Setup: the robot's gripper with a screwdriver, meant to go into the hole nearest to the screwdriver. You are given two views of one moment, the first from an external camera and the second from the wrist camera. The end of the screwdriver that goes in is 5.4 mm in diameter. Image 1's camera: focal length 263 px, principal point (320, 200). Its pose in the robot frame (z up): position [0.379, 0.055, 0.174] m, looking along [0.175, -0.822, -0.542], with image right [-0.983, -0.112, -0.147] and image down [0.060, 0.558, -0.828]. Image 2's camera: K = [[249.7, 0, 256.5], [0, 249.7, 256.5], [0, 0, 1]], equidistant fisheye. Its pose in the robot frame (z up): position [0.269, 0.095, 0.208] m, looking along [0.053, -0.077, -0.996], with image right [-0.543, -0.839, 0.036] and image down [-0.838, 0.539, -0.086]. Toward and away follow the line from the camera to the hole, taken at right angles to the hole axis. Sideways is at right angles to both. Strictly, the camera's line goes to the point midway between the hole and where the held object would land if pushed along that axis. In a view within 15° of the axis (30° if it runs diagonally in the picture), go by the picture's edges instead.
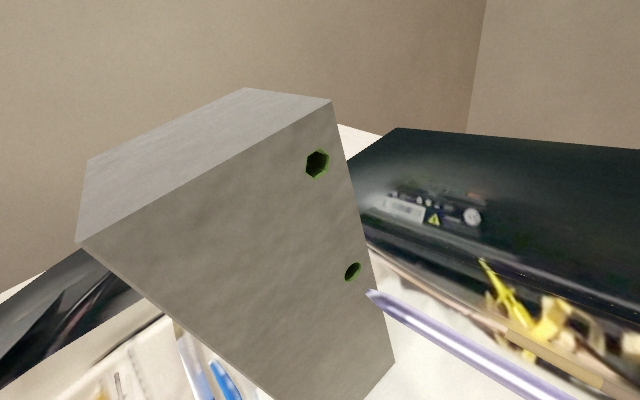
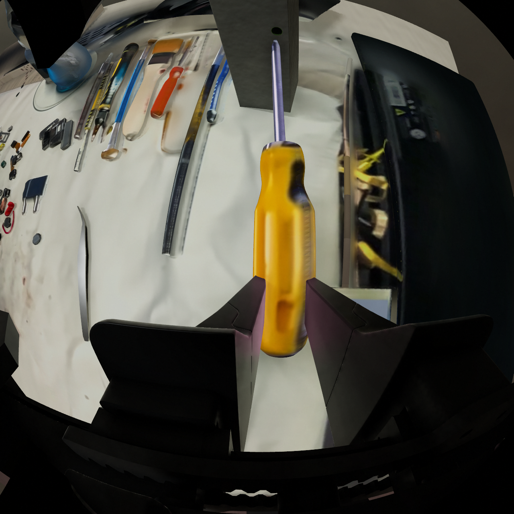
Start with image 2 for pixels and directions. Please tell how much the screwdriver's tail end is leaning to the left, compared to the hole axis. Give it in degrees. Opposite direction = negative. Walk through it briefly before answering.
Leading end at (275, 40)
50 mm back along its center line: (278, 98)
If it were straight, that would be at (255, 90)
The difference has a component of 23.5 px to the right
At about 1.91 px/mm, that's 23.5 / 1.91 = 12.3 mm
Its tail end leans asin(12.3 / 50) = 14° that way, so its leading end points to the left
Final answer: -14
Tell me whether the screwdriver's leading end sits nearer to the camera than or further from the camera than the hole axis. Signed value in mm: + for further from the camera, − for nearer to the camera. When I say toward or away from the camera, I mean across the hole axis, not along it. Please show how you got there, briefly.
Image 2: leading end at (275, 40), hole at (276, 31)
Image 1: leading end at (367, 291), hole at (352, 272)
Let g be the gap along the axis, d the offset away from image 2's camera, and s the offset to the right in image 2
s ≈ 1.4 mm
In image 2 it looks 6.6 mm out along the axis: 0.55 g + 0.83 d - 0.01 s = 6.6
In image 1 it looks 6.8 mm out along the axis: 0.85 g + 0.4 d + 0.33 s = 6.8
Solving: g = 5.4 mm, d = 4.4 mm
Final answer: 4.4
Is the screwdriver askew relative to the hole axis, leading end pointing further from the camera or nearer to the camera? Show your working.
Leading end at (275, 40)
50 mm back along its center line: (278, 98)
If it were straight, that would be at (255, 90)
The difference has a component of 2.2 px further from the camera
At about 1.21 px/mm, that's 2.2 / 1.21 = 1.8 mm
Its tail end leans asin(1.8 / 50) = 2° that way, so its leading end points nearer to the camera
Final answer: nearer
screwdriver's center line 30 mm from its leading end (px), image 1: (479, 357)
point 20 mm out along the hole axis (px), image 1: (408, 317)
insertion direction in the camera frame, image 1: [-0.59, -0.36, 0.72]
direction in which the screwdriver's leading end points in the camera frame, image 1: [-0.77, -0.32, 0.55]
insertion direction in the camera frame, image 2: [0.24, -0.97, 0.09]
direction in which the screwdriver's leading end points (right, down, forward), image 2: [0.00, -1.00, 0.00]
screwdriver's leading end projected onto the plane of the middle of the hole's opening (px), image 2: (276, 36)
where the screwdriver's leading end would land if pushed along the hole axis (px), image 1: (355, 281)
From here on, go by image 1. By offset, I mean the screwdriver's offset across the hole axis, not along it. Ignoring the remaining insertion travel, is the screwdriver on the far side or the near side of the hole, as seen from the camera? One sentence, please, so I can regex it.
It is on the far side.
